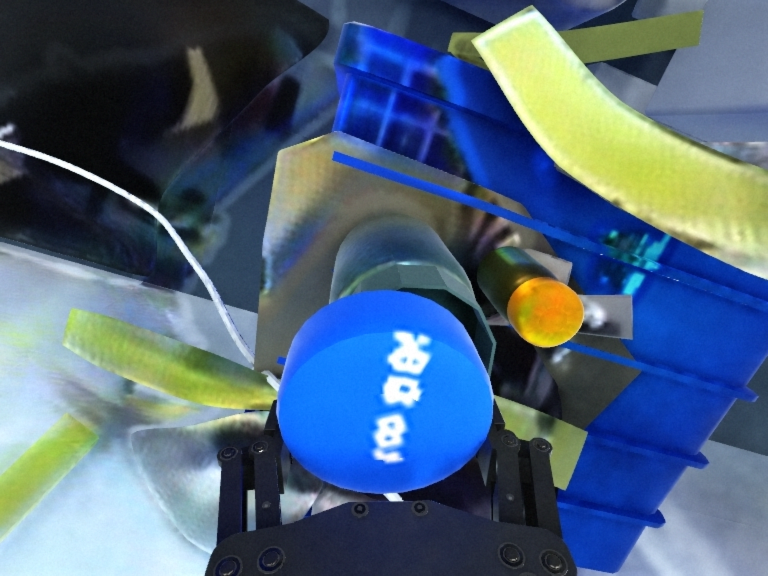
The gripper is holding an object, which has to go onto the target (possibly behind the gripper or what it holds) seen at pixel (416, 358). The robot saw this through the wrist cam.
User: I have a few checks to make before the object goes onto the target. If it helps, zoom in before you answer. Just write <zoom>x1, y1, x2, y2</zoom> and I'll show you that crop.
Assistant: <zoom>220, 166, 630, 576</zoom>
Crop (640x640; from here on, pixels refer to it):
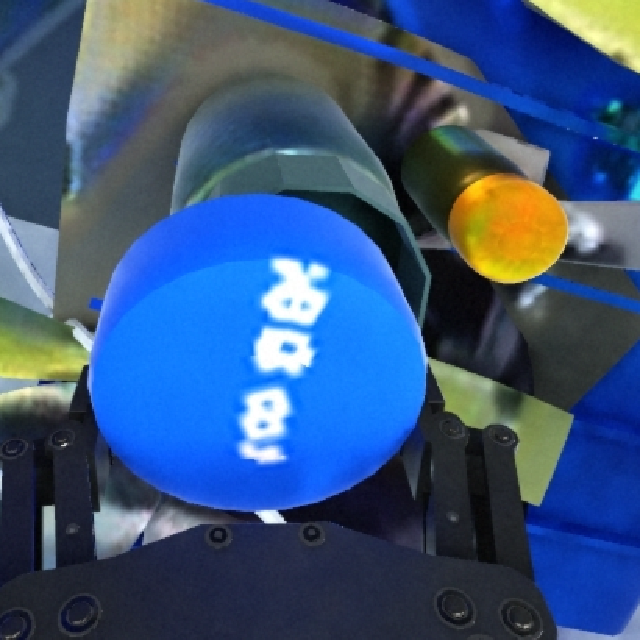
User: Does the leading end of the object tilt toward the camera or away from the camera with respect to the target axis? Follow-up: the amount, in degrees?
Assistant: Toward, 5.3°
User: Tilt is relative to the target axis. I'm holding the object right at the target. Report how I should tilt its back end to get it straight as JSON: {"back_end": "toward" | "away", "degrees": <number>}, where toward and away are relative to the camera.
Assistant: {"back_end": "toward", "degrees": 5.3}
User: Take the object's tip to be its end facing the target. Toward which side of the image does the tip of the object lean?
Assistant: Right
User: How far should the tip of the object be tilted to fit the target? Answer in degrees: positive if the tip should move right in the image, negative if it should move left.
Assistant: -1.8°
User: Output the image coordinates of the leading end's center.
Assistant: (253,323)
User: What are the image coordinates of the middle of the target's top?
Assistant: (306,301)
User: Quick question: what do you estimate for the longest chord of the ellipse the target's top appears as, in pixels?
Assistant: 249 px
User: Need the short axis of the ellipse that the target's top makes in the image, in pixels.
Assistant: 216 px
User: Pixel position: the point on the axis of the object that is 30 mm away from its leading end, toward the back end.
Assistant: (258,411)
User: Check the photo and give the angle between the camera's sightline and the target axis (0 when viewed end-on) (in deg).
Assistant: 30.9°
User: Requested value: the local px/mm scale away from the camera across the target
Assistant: 3.3
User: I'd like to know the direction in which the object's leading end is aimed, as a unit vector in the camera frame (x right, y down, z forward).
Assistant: [-0.04, -0.44, 0.90]
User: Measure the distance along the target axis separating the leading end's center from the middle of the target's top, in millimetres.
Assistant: 10.1 mm
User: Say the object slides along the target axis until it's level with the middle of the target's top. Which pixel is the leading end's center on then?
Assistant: (250,303)
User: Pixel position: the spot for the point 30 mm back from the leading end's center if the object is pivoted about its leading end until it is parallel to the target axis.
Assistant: (261,400)
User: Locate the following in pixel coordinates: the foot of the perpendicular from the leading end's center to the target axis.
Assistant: (311,321)
